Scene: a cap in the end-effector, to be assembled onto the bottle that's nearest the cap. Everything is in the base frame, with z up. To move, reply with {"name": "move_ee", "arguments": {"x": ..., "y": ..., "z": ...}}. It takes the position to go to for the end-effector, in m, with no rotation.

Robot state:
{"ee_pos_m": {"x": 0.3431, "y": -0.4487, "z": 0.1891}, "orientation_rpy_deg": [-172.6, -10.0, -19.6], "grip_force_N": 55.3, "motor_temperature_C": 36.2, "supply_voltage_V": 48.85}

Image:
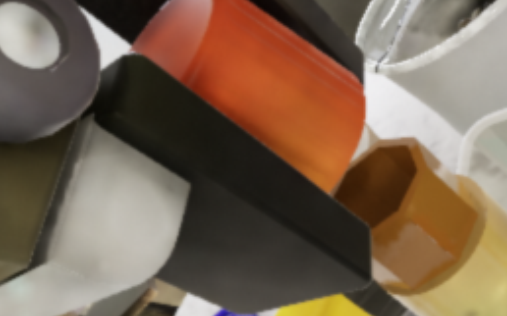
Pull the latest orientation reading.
[-172.6, -10.0, -19.6]
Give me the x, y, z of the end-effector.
{"x": 0.3431, "y": -0.4487, "z": 0.1891}
